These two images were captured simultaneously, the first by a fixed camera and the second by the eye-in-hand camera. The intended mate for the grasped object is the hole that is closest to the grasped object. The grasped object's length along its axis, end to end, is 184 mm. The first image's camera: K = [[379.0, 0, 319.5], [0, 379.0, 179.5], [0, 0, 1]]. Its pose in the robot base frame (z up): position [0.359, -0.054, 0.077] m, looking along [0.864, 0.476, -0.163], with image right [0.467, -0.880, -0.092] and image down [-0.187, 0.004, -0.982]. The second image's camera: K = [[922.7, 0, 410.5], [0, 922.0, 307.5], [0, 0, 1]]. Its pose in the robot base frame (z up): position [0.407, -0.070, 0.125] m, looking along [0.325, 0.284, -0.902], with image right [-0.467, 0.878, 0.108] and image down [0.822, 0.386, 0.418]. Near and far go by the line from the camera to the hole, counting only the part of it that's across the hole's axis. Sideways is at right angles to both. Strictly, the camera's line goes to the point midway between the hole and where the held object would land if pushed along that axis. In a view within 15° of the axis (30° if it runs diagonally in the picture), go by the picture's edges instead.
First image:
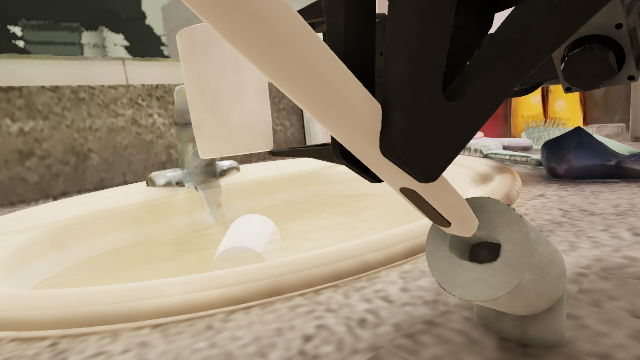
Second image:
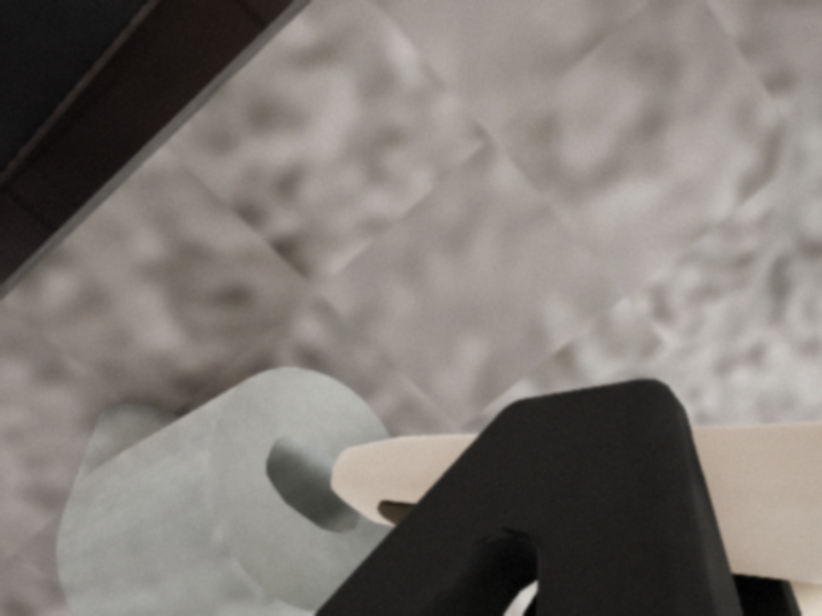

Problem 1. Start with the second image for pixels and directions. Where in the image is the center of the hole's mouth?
(316, 484)
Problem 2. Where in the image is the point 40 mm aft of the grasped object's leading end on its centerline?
(690, 498)
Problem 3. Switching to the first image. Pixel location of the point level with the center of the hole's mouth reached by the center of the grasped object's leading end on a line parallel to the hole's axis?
(476, 237)
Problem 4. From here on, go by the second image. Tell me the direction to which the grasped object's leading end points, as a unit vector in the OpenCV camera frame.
[-0.69, 0.11, 0.72]
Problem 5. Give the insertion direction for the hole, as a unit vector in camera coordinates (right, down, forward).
[-0.67, 0.37, 0.64]
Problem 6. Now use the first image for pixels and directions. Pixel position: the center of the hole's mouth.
(473, 246)
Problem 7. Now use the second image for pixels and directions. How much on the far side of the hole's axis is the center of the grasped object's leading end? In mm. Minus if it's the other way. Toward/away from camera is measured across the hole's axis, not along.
-2.2
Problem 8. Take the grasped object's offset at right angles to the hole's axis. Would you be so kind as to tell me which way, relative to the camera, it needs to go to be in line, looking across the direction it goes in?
Away from the camera
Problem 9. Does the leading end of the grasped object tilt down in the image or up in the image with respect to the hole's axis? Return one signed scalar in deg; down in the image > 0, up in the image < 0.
-15
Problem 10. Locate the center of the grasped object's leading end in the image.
(346, 484)
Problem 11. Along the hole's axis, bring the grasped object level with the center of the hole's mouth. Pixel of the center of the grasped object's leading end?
(306, 500)
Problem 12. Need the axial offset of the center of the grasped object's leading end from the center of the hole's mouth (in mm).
7.1 mm
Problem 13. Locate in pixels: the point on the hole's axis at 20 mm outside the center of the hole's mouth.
(439, 433)
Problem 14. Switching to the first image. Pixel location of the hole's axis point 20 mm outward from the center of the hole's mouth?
(439, 227)
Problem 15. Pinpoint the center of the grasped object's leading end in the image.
(466, 231)
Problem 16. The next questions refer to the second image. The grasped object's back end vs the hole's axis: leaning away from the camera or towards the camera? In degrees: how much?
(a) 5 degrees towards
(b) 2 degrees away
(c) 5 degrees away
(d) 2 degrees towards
a
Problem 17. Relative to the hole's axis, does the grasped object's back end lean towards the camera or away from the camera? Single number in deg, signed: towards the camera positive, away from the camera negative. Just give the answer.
5
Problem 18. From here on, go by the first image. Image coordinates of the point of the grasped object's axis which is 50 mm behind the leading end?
(336, 104)
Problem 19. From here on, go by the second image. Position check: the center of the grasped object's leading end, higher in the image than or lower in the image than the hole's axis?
lower
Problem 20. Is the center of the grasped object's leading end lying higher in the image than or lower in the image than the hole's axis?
lower
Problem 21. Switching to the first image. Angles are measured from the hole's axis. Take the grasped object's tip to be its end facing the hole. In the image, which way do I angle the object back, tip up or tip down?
Tip up
